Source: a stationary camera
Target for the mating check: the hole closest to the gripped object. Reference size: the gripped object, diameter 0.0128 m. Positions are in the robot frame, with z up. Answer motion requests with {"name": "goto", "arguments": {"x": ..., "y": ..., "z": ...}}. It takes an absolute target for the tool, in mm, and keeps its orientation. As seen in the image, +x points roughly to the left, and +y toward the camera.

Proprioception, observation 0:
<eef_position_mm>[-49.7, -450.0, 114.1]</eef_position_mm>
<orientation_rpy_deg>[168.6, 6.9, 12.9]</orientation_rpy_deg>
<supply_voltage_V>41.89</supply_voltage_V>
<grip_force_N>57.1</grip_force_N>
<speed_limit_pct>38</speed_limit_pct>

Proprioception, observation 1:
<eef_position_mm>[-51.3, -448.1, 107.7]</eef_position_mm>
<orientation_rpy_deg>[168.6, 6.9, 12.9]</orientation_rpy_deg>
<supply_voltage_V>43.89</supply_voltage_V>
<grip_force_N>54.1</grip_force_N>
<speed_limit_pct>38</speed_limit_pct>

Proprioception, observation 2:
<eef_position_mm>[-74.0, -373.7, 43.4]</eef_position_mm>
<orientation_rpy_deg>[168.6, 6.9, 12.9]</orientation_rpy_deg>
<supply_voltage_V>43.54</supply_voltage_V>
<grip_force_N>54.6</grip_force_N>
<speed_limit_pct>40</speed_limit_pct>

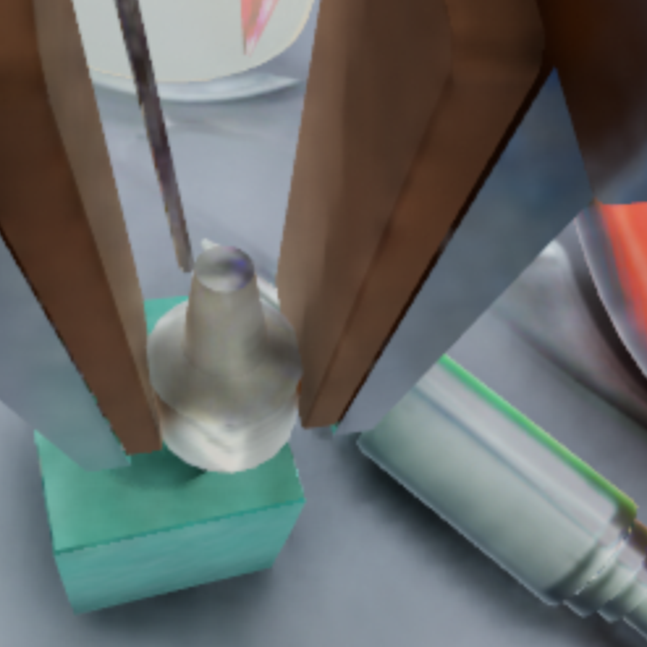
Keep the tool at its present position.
{"name": "goto", "arguments": {"x": -74.0, "y": -373.7, "z": 43.4}}
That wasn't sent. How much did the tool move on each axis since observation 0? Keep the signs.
[-24.3, 76.3, -70.7]
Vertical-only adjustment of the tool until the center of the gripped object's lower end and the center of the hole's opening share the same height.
{"name": "goto", "arguments": {"x": -74.0, "y": -373.7, "z": 28.8}}
